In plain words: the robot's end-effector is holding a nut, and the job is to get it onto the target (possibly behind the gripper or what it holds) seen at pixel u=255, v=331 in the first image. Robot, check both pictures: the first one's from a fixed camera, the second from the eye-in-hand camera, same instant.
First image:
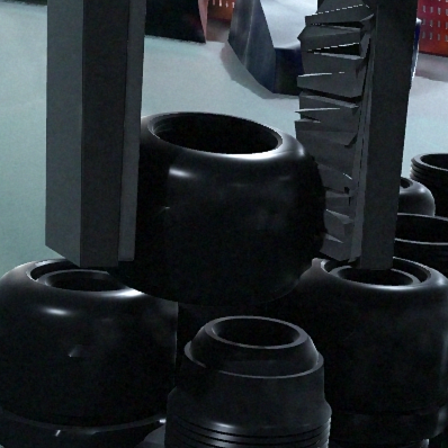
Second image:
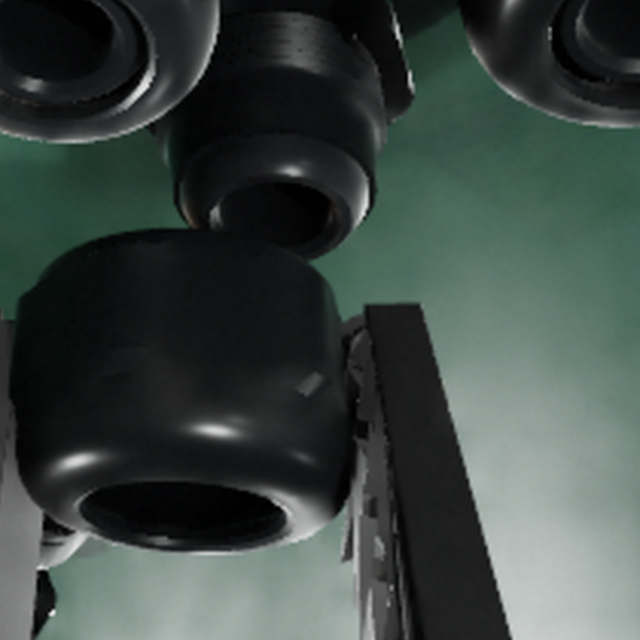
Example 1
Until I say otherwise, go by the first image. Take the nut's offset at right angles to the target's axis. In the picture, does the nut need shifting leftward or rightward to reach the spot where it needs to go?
It needs shifting rightward.

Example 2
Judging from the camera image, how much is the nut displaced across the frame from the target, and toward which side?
12 mm toward the left

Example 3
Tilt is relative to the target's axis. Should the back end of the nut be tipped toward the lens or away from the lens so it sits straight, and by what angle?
Away from the lens, 6°

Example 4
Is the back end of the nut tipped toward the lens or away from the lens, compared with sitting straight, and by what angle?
Toward the lens, 6°

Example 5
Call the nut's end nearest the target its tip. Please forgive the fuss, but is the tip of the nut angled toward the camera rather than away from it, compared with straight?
No

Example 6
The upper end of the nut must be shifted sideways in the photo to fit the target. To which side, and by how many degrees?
Left, 2°

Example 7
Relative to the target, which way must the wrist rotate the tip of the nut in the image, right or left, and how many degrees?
Right, 2 degrees

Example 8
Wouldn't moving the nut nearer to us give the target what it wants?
No

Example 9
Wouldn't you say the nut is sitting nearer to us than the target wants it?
Yes
